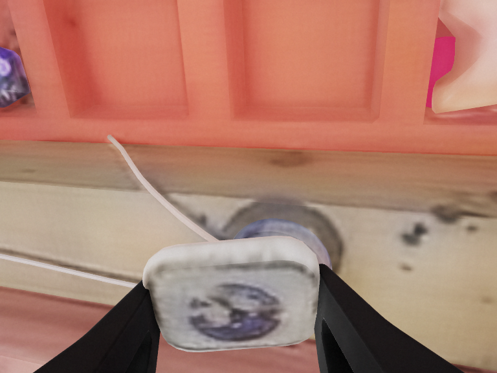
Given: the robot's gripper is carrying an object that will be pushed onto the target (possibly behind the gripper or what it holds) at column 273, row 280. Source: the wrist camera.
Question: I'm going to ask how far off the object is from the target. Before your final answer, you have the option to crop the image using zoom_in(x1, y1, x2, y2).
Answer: zoom_in(110, 63, 420, 373)
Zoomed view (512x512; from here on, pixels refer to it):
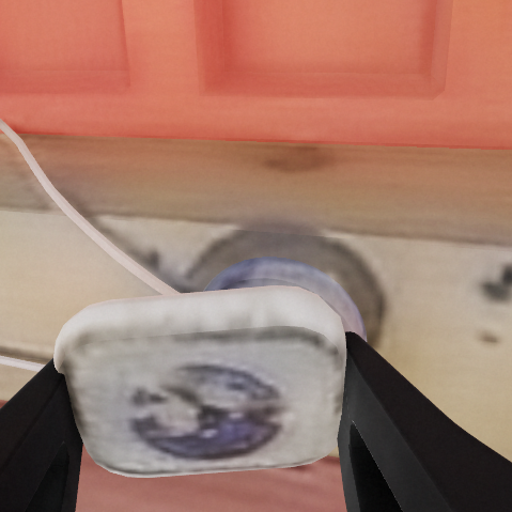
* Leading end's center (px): (207, 361)
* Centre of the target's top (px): (270, 359)
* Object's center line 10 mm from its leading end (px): (206, 411)
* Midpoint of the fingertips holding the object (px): (208, 368)
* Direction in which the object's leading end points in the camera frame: [-0.02, -0.60, 0.80]
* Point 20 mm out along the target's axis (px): (249, 433)
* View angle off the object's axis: 50 degrees
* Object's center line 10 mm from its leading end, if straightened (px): (190, 400)
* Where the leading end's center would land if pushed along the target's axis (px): (224, 320)
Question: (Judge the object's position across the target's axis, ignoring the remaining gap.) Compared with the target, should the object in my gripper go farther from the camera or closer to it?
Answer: It should go farther from the camera.
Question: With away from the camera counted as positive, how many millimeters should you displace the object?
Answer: 4.9 mm
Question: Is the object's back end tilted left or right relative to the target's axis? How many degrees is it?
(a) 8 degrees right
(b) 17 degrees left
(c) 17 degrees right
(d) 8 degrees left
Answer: c
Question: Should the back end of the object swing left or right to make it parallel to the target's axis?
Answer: Left
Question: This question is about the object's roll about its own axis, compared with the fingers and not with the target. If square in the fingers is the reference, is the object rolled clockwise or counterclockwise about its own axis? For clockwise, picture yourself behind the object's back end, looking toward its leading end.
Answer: Counterclockwise
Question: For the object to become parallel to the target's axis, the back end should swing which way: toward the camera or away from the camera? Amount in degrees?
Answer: 9 degrees toward
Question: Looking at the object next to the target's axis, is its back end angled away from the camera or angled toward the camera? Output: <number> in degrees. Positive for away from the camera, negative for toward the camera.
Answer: +9
